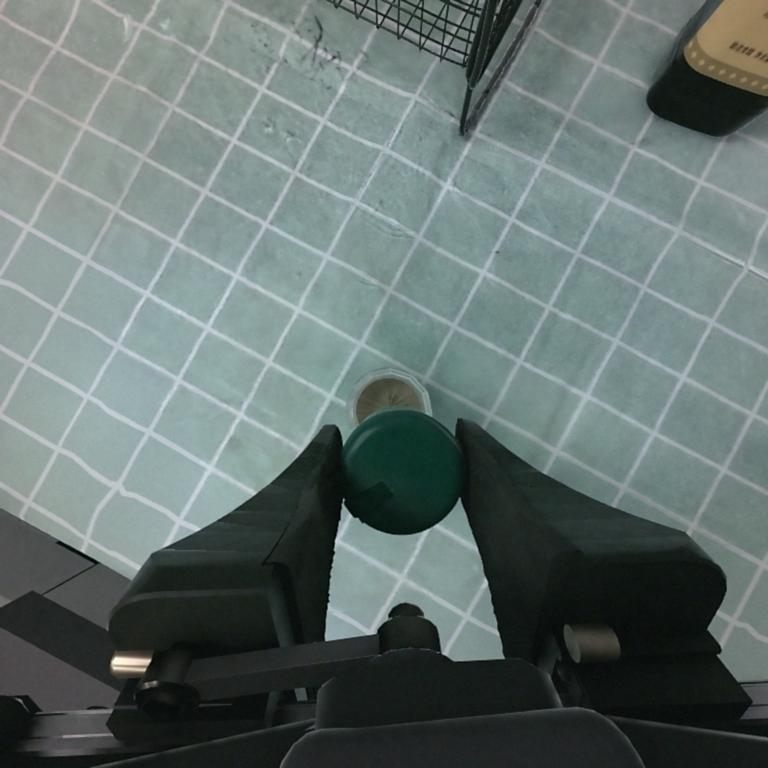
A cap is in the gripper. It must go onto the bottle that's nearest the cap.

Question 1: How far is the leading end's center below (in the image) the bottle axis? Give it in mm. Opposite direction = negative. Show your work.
Leading end at (398, 452), bottle at (388, 411)
Gap along the axis ≈ 3.1 mm
Pushed straight on, it lands at (398, 451)
Its miss has a component of 39.6 px down in the image
Scale that way ≈ 2.81 px/mm
Offset = 39.6 / 2.81 = 14.1 mm
Answer: 14.1
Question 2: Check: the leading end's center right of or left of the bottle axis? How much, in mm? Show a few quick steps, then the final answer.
Leading end at (398, 452), bottle at (388, 411)
Gap along the axis ≈ 3.1 mm
Pushed straight on, it lands at (398, 451)
Its miss has a component of 10.3 px right
Scale that way ≈ 2.81 px/mm
Offset = 10.3 / 2.81 = 3.7 mm
Answer: 3.7 mm right
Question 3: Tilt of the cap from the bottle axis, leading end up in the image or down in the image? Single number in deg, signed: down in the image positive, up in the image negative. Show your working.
Leading end at (398, 452)
20 mm back along its center line: (399, 473)
If it were straight, that would be at (399, 464)
The difference has a component of 9.6 px down in the image
At about 3.48 px/mm, that's 9.6 / 3.48 = 2.8 mm
Its back end leans asin(2.8 / 20) = 8° that way, so its leading end points up in the image
Answer: -8
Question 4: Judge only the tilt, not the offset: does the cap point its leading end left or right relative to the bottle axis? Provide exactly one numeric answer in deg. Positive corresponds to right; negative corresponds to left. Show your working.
Leading end at (398, 452)
20 mm back along its center line: (399, 473)
If it were straight, that would be at (399, 464)
The difference has a component of 0.3 px right
At about 3.46 px/mm, that's 0.3 / 3.46 = 0.1 mm
Its back end leans asin(0.1 / 20) = 0° that way
Answer: 0
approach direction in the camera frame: [0.03, 0.03, 1.00]
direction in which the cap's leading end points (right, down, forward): [0.02, -0.11, 0.99]
